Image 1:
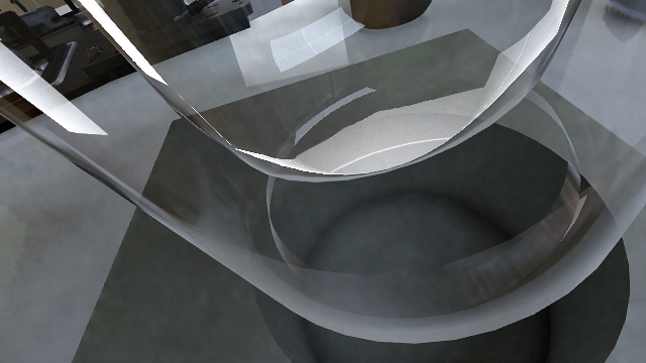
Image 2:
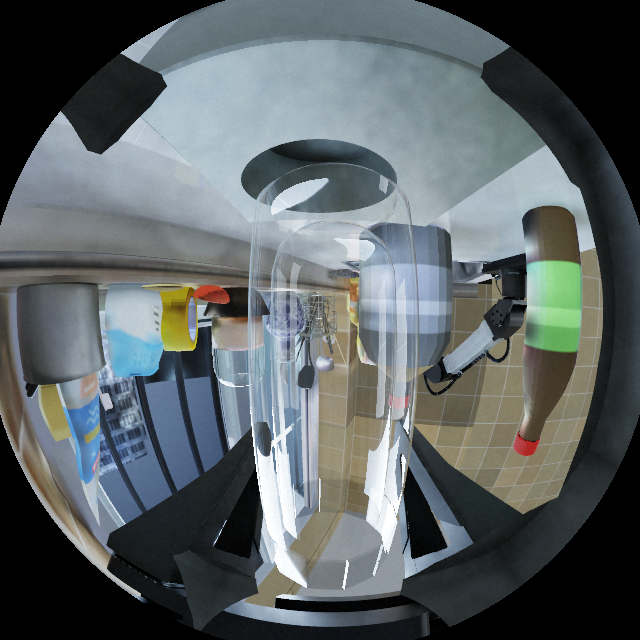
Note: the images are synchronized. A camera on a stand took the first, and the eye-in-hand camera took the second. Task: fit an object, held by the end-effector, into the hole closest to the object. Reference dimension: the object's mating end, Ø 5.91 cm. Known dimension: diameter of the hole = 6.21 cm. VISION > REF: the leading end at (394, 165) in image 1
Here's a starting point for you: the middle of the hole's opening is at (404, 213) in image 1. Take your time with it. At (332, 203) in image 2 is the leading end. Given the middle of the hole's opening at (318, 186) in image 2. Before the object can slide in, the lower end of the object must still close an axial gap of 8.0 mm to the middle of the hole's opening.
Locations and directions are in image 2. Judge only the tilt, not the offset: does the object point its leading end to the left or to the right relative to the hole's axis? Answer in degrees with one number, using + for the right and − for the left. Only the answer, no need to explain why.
-1

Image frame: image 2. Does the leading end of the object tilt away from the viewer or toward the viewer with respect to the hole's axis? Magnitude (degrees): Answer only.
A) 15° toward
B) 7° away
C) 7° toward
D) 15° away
B

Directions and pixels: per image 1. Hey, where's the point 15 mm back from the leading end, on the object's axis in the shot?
(373, 98)

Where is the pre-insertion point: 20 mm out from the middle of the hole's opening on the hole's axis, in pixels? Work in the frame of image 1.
(397, 132)

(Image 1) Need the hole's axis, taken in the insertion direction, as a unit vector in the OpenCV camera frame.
[0.25, 0.65, 0.72]

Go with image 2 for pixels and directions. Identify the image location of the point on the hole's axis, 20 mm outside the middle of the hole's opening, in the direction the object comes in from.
(318, 231)

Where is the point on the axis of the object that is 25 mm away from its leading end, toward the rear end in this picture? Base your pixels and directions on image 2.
(333, 262)

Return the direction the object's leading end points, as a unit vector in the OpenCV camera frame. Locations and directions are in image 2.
[0.00, -1.00, 0.04]

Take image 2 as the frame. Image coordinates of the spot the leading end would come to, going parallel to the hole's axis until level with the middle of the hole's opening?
(331, 186)

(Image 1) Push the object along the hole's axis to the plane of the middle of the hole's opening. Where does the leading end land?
(397, 192)

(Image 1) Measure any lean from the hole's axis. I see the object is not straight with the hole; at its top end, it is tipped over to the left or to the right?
It is tipped to the left.

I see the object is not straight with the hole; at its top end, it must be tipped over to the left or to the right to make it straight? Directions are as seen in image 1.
It must be tipped to the right.
